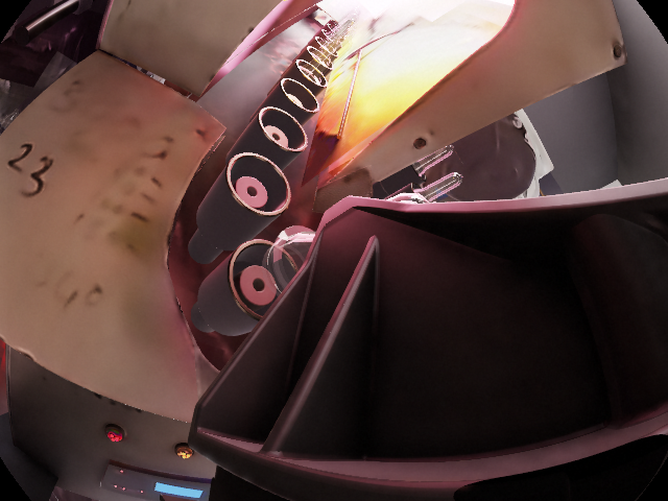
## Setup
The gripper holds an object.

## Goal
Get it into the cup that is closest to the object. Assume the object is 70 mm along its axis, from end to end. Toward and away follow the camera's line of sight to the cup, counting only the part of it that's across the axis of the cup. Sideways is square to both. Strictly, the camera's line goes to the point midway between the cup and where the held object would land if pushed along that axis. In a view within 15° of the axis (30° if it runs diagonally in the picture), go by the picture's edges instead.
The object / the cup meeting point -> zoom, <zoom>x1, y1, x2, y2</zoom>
<zoom>190, 190, 340, 340</zoom>
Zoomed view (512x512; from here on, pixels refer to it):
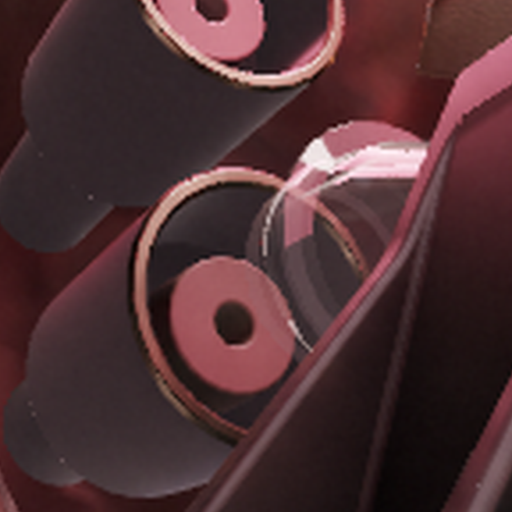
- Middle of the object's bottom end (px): (330, 276)
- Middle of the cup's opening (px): (268, 304)
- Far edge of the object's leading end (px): (393, 240)
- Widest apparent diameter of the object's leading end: 199 px
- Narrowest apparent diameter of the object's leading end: 154 px
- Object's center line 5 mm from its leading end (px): (353, 266)
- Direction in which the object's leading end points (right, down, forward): [-0.70, 0.30, 0.65]
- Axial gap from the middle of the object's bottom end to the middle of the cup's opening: 7.7 mm
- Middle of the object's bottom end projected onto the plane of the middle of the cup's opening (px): (298, 295)
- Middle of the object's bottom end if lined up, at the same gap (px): (299, 286)
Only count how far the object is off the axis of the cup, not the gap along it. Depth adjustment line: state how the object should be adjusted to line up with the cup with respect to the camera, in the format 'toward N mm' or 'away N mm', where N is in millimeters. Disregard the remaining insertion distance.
toward 5.1 mm
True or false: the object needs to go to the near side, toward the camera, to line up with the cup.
True
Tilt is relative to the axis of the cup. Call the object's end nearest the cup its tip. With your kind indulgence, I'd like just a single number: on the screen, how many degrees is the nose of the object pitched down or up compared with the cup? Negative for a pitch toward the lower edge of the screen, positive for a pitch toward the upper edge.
+4°
